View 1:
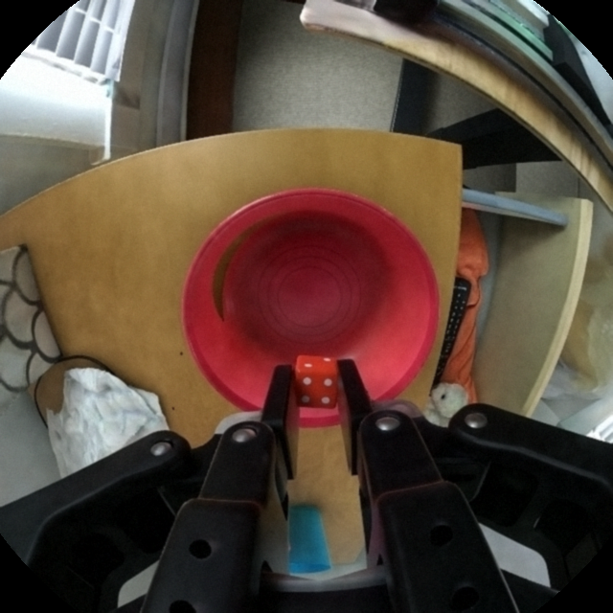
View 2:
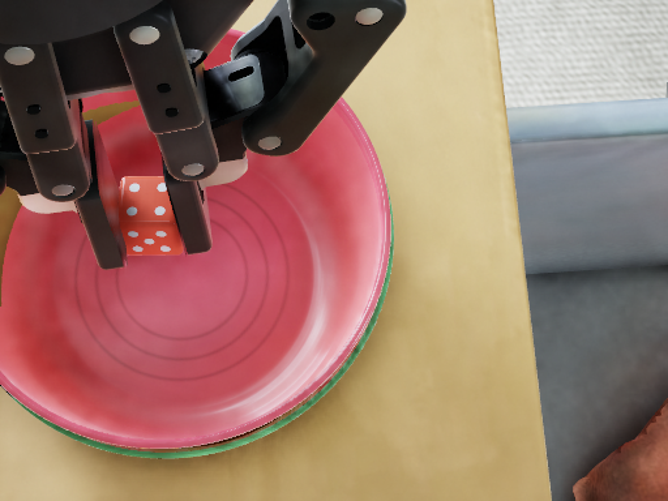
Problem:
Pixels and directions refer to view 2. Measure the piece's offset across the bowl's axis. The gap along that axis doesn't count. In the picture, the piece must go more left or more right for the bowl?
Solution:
More right

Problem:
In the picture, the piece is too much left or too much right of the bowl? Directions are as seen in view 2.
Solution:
Too much left

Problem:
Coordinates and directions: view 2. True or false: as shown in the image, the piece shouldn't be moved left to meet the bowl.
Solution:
True

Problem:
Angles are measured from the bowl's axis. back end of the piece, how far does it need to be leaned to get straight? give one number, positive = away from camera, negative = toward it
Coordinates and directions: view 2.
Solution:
-13°

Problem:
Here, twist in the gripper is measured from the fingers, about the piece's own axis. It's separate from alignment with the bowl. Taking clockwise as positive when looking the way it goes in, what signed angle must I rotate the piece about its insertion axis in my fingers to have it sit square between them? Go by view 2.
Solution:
-10°

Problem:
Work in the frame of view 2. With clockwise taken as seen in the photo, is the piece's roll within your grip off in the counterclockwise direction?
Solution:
No

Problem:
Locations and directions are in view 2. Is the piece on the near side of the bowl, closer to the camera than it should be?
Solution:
Yes

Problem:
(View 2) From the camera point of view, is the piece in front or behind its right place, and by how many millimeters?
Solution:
In front, 8 mm

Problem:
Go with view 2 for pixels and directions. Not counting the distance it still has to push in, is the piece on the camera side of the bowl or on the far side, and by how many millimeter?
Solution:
On the camera side, 8 mm.
